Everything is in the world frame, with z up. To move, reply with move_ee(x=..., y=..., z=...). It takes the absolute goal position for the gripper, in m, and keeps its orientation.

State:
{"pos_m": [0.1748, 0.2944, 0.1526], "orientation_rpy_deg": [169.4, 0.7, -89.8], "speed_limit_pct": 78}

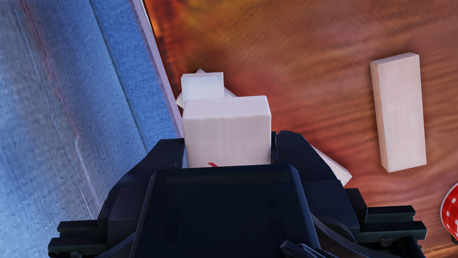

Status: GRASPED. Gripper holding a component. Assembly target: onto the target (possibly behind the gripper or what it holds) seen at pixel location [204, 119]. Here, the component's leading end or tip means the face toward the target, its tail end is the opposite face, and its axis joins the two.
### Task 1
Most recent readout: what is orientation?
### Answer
[169.4, 0.7, -89.8]
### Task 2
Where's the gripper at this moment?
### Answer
[0.1748, 0.2944, 0.1526]
